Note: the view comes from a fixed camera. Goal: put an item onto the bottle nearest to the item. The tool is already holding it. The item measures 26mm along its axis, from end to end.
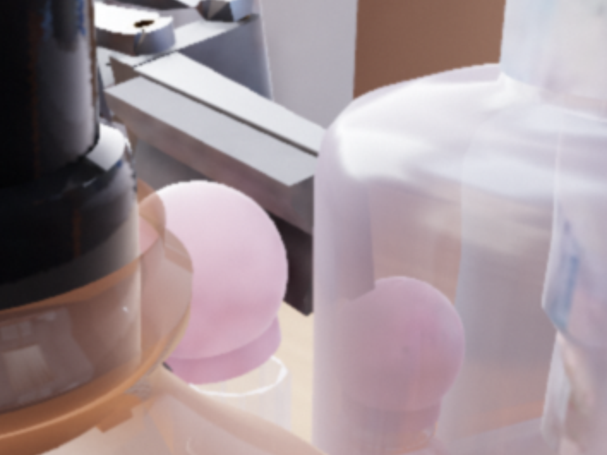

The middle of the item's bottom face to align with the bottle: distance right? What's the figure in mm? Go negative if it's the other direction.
1.8
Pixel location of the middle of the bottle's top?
[231, 370]
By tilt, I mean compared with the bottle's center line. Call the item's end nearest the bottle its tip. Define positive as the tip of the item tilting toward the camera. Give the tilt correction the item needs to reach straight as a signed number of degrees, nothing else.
6
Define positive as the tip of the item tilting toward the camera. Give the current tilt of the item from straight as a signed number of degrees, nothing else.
-6
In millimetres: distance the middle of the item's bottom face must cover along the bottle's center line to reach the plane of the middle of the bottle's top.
4.3 mm
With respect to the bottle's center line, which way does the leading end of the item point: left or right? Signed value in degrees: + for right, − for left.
12
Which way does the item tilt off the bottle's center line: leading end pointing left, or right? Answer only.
right
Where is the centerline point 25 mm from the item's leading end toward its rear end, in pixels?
[177, 194]
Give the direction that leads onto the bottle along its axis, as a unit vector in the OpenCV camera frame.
[0.01, 0.89, 0.46]
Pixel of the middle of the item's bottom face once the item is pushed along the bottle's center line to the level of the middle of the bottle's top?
[219, 374]
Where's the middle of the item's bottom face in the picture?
[219, 348]
